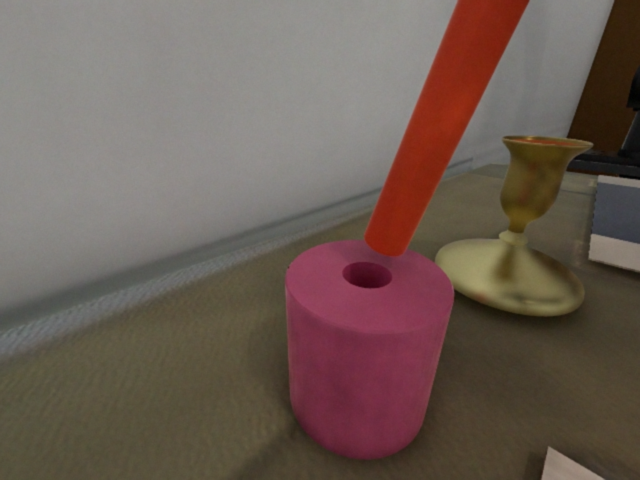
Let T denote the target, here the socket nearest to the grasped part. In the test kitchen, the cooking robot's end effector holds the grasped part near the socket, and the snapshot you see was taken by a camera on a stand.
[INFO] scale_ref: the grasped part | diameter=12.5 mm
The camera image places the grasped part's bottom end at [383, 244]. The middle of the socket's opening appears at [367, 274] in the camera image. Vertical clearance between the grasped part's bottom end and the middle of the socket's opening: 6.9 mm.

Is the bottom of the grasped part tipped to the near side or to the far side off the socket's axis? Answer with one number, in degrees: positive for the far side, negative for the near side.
4

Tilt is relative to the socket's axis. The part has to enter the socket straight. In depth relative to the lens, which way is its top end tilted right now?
Toward the lens

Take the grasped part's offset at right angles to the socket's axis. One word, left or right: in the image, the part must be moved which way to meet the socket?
left

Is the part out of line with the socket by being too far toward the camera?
No

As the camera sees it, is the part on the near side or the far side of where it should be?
the far side

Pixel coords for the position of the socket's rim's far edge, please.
[368, 262]

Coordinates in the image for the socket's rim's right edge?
[392, 277]

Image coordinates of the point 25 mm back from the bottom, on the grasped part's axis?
[419, 162]

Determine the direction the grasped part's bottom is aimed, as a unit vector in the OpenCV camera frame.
[-0.25, 0.81, 0.53]

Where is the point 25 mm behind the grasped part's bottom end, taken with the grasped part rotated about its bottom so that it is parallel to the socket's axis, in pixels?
[393, 156]

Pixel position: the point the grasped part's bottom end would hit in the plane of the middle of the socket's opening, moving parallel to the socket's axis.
[380, 265]
